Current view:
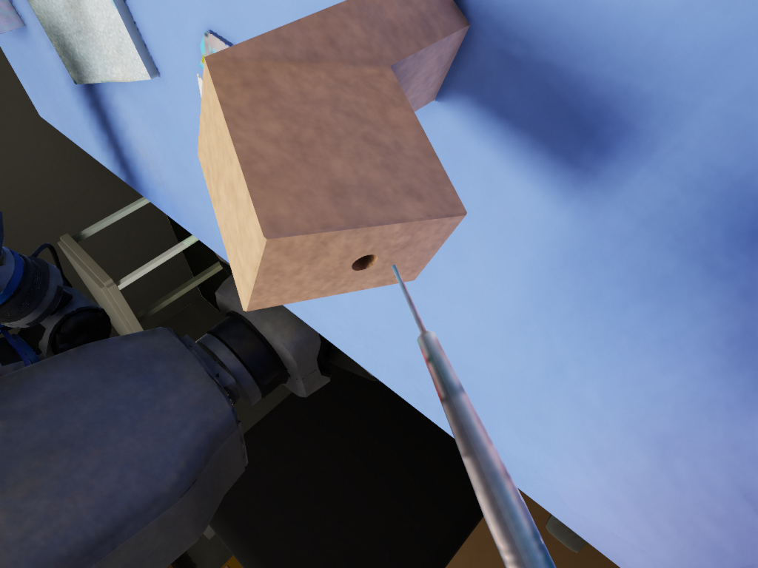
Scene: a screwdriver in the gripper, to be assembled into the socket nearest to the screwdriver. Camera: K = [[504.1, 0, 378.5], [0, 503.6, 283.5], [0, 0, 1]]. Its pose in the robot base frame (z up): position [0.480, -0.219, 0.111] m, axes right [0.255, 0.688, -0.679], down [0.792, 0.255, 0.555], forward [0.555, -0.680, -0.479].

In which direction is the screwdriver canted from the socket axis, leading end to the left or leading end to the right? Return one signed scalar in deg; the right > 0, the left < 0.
-1
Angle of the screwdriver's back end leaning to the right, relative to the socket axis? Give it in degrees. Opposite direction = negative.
+1
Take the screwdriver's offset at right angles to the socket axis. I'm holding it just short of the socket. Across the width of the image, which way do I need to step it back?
To the left.
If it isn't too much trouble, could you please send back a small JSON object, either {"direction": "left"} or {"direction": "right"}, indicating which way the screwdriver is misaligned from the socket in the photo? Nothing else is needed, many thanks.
{"direction": "right"}
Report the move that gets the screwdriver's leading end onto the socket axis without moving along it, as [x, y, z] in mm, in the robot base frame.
[-2.4, -1.8, 6.4]
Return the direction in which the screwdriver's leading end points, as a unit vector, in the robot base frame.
[-0.55, -0.73, -0.40]
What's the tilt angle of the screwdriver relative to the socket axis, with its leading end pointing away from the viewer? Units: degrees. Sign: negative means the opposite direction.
0
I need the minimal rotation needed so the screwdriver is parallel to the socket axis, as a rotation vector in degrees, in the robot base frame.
[1, 0, -1]
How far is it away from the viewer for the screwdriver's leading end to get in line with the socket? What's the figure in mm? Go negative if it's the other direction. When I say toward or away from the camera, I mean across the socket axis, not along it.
-4
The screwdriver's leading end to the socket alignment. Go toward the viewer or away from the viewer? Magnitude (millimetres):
toward, 4 mm
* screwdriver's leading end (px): (393, 265)
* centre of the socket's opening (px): (364, 262)
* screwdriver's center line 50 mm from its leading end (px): (486, 470)
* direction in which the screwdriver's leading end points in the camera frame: [-0.37, -0.85, 0.38]
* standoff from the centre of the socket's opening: 2 mm
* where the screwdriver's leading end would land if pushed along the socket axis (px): (390, 258)
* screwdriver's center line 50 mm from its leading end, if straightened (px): (483, 471)
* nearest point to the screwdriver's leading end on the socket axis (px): (367, 270)
